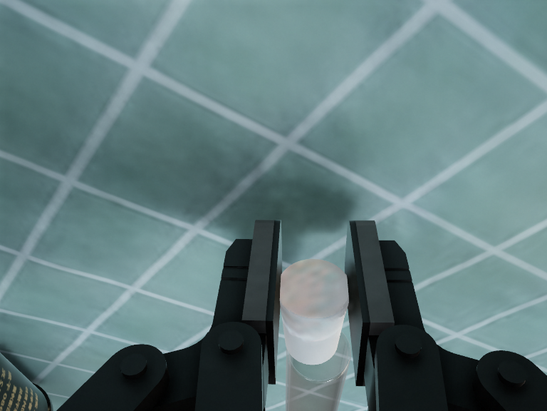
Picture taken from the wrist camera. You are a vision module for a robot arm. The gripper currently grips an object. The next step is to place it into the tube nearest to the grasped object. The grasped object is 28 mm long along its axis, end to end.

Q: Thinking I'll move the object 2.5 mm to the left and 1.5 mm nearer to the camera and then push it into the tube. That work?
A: Not yet. That move goes the wrong way. Tilt the object's rear end 7° nearer to the camera, pivoting on its leading end. Move the object 2.5 mm to the right and 1.5 mm nearer to the camera. Then push it straight in.
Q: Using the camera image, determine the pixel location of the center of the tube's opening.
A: (318, 350)
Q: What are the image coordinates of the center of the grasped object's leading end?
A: (311, 341)
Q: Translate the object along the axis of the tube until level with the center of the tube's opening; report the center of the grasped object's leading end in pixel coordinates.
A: (311, 344)
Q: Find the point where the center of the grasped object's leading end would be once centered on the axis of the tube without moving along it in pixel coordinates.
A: (319, 347)
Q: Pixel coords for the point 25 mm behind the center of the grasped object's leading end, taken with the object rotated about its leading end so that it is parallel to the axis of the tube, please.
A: (315, 304)
